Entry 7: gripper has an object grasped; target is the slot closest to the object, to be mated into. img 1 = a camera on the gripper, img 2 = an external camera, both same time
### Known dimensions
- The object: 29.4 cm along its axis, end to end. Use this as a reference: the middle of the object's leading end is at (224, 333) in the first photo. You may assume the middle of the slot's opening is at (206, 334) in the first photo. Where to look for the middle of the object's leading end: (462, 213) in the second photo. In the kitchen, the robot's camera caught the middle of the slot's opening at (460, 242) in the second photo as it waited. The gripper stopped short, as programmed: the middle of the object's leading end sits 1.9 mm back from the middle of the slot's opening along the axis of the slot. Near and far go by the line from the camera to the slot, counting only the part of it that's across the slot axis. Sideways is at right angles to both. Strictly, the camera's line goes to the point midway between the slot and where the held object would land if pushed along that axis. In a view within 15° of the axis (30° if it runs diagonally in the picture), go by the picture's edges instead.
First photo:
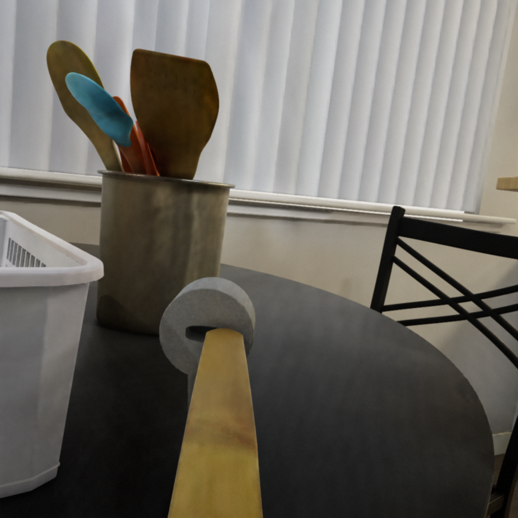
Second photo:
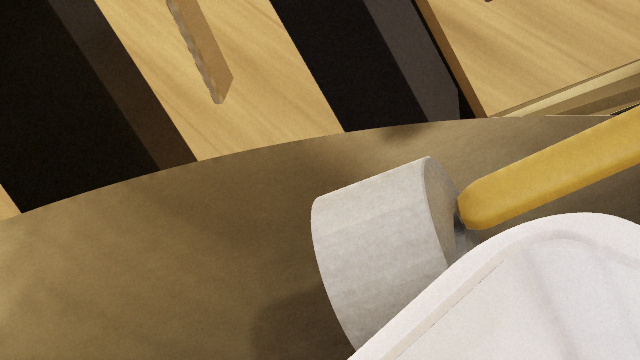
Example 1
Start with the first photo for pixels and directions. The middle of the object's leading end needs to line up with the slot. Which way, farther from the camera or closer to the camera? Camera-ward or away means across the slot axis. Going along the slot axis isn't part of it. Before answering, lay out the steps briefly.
The first photo: leading end at (224, 333), slot at (206, 334)
The second photo: leading end at (462, 213), slot at (460, 242)
Let g be the gap along the axis, d the offset away from the first photo's camera, and s the offset to the right in the first photo
s ≈ 9.2 mm
In the first photo it looks -4.4 mm out along the axis: 0.31 g + 0.95 d - 0.05 s = -4.4
In the second photo it looks 3.3 mm out along the axis: 0.98 g + 0.08 d + 0.2 s = 3.3
Solving: g = 1.9 mm, d = -4.8 mm
Answer: farther
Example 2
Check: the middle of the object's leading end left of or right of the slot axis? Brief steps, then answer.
Leading end at (224, 333), slot at (206, 334)
Gap along the axis ≈ 1.9 mm
Pushed straight in, it lands at (224, 332)
Its miss has a component of 16.8 px right
Scale that way ≈ 1.82 px/mm
Offset = 16.8 / 1.82 = 9.2 mm
Answer: right
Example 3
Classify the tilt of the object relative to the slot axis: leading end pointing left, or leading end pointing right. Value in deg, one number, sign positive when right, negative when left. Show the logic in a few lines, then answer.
Leading end at (224, 333)
50 mm back along its center line: (222, 366)
If it were straight, that would be at (214, 365)
The difference has a component of 7.9 px right
At about 2.23 px/mm, that's 7.9 / 2.23 = 3.5 mm
Its rear end leans asin(3.5 / 50) = 4° that way, so its leading end points left
Answer: -4
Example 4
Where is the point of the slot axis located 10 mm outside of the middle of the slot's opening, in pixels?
(203, 339)
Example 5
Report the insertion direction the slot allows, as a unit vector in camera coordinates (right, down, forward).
[0.02, -0.14, 0.99]
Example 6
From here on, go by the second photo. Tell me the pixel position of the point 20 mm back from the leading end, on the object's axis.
(527, 186)
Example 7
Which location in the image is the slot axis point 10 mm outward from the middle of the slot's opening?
(493, 230)
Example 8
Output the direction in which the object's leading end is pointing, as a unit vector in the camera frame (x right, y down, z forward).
[-0.90, 0.38, 0.21]
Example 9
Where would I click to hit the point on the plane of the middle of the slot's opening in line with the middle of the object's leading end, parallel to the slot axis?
(456, 215)
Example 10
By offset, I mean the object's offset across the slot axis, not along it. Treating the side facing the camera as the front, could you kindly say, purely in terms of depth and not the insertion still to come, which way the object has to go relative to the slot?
Toward the front
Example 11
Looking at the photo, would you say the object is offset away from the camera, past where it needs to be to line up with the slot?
Yes
